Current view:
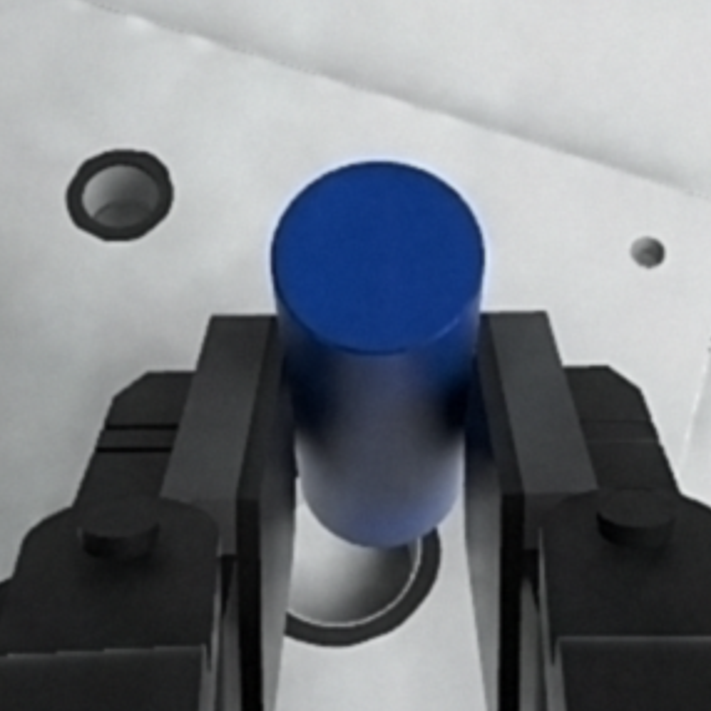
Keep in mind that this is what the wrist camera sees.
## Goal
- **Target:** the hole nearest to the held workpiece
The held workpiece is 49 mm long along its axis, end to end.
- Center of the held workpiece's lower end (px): (381, 468)
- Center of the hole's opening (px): (337, 544)
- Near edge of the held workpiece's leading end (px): (372, 549)
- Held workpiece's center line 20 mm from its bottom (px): (380, 394)
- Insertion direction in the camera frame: [-0.11, 0.56, 0.82]
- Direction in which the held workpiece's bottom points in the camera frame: [-0.05, 0.52, 0.85]
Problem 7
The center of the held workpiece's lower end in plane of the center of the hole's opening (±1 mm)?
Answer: No
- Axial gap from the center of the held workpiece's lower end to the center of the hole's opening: 20 mm
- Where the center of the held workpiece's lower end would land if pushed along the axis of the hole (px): (371, 538)
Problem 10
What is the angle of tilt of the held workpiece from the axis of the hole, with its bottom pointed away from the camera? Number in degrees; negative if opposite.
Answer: 3.4
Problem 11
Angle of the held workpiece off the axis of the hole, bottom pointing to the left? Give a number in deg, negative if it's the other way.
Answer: -3.0
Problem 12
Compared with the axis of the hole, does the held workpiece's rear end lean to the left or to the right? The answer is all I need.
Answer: Left
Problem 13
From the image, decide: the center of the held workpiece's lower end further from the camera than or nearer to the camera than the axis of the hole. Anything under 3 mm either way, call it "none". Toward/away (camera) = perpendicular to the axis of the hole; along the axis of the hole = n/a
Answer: none
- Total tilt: 4.5°
